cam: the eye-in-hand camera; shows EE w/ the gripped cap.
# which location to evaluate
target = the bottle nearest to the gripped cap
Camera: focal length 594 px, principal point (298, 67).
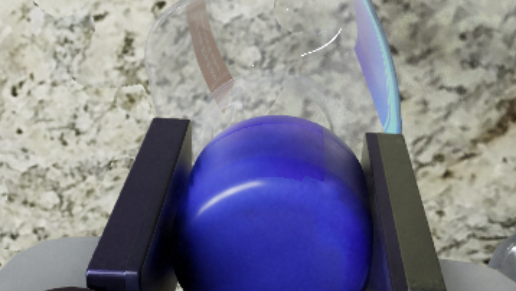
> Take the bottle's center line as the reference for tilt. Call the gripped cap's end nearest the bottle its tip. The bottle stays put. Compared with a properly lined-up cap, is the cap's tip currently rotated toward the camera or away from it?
The tip is rotated 2.2° toward the camera.

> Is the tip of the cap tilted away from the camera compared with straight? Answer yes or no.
no

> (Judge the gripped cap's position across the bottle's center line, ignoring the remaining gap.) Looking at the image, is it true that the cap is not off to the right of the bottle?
No

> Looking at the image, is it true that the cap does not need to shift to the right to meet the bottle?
Yes

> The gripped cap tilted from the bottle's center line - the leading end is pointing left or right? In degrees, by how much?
0.6 deg right

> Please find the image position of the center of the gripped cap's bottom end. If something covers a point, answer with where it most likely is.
(277, 195)

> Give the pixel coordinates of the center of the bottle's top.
(271, 151)

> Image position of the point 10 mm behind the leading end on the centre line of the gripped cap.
(275, 229)

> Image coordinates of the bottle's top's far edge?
(266, 217)

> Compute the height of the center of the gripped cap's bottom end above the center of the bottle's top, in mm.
18.3

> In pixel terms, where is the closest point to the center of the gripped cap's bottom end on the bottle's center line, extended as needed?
(267, 196)
